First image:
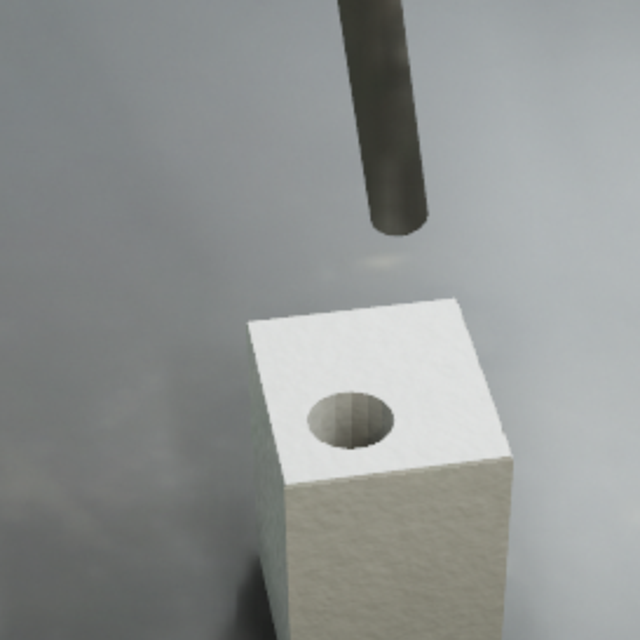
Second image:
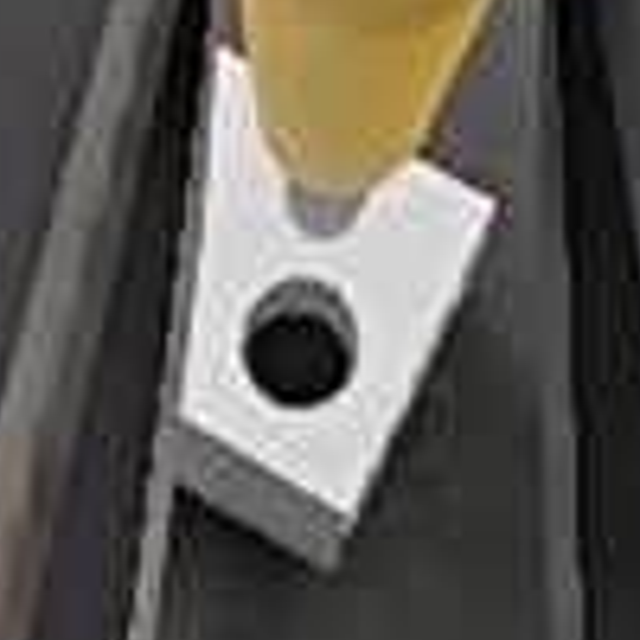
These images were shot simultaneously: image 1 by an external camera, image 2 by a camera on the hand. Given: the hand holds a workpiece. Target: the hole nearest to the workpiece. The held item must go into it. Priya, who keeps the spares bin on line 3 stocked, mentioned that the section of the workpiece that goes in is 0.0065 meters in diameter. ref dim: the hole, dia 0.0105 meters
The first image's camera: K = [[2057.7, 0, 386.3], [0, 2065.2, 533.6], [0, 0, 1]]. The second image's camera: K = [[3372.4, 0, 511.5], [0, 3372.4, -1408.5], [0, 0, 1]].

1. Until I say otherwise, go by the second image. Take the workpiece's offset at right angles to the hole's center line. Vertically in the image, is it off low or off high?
High

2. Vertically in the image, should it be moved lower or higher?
Lower

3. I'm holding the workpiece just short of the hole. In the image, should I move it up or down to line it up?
down

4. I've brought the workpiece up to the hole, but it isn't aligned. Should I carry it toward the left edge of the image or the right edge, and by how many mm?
The left edge, 0.9 mm

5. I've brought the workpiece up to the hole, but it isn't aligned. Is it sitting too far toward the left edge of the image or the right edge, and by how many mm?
The right edge, 0.9 mm

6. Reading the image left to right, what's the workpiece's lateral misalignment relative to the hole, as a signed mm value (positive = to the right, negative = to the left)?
+0.9 mm

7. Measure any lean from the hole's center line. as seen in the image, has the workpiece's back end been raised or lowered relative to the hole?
it's been lowered.

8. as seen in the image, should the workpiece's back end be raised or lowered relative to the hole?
it should be raised.
